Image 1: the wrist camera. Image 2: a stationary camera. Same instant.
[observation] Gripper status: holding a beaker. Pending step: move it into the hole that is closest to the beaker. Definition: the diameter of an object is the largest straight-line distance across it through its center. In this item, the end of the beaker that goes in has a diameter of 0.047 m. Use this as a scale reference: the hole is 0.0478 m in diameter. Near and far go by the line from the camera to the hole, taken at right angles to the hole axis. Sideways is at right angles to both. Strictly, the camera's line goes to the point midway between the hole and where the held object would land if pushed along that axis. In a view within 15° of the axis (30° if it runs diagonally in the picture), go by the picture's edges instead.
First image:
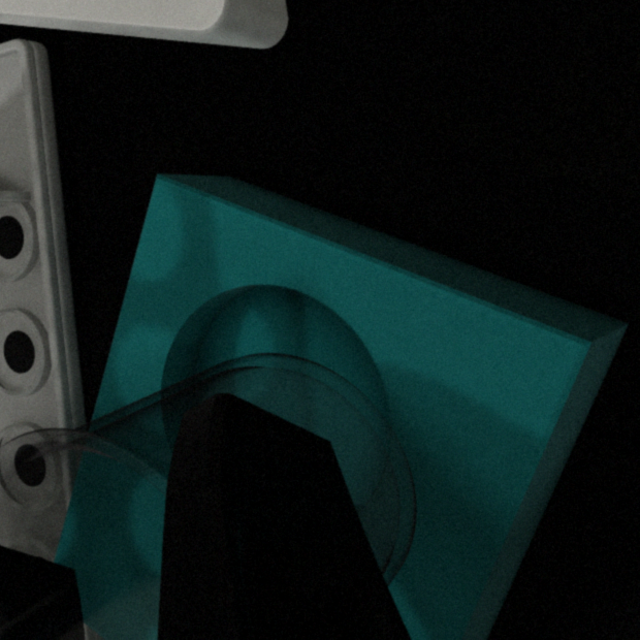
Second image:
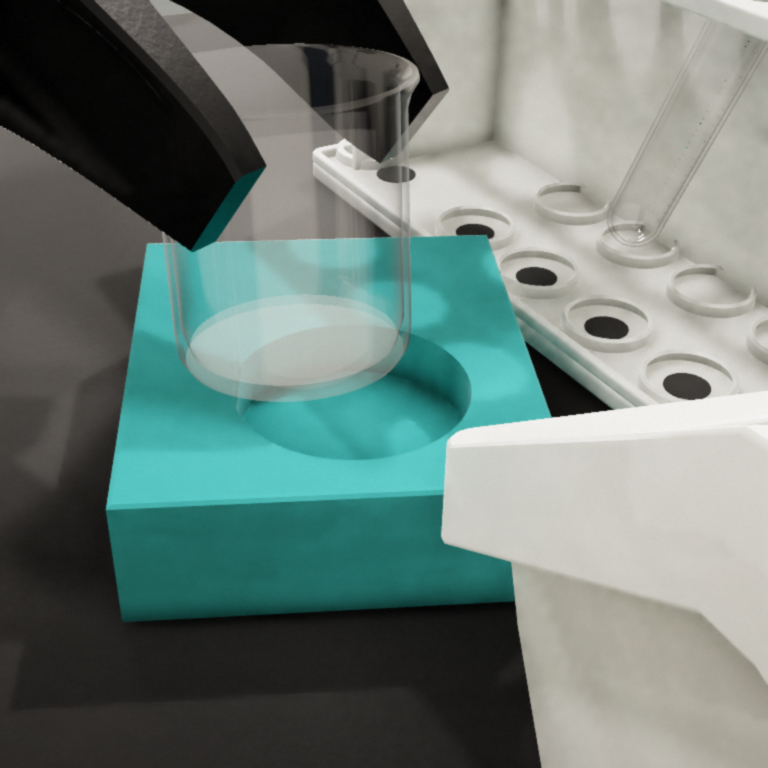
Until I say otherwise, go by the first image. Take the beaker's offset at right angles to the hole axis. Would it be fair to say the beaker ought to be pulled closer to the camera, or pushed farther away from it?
pushed

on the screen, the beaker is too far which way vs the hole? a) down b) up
a

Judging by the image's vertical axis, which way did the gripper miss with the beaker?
Down

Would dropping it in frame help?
No

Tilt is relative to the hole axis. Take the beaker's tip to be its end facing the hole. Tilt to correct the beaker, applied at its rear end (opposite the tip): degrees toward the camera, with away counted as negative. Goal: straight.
3°

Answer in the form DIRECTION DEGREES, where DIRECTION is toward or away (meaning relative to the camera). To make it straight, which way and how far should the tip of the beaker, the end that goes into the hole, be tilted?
away 3

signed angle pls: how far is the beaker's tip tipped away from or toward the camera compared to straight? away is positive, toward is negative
-3°

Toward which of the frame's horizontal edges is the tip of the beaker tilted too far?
Toward the top edge

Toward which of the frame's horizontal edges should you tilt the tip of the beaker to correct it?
Toward the bottom edge
